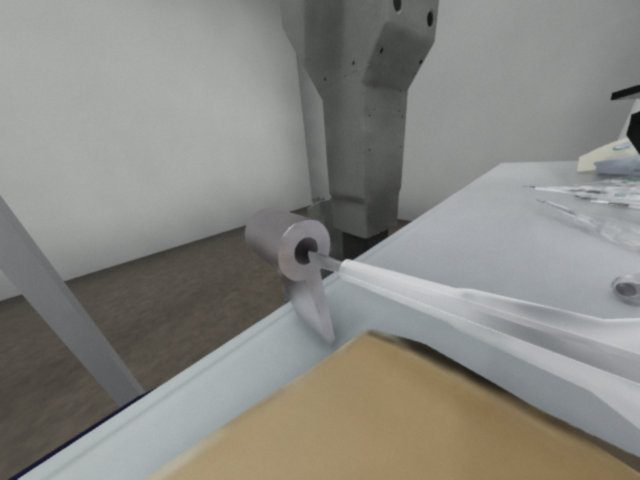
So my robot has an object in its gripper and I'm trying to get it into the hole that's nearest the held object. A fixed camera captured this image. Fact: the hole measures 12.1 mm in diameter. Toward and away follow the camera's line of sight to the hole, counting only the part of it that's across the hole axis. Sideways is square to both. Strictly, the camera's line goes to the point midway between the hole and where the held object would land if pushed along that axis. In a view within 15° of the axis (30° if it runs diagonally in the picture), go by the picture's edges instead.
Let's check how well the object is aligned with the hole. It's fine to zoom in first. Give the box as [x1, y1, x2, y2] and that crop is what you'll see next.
[220, 140, 420, 340]
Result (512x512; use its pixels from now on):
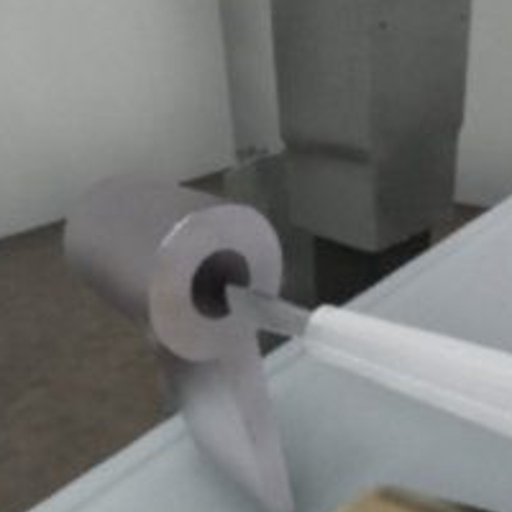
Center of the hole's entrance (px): (221, 284)
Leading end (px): (230, 299)
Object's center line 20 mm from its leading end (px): (346, 338)
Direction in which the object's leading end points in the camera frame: [-0.65, -0.14, 0.75]
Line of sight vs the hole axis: 41°
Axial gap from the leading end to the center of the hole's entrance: 13.0 mm
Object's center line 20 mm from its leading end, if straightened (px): (343, 359)
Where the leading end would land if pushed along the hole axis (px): (179, 272)

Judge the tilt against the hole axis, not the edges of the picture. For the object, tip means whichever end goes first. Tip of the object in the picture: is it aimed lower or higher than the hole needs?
lower

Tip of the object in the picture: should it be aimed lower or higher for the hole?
higher

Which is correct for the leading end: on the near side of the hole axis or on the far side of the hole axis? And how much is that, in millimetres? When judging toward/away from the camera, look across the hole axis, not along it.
8.7 mm to the near side
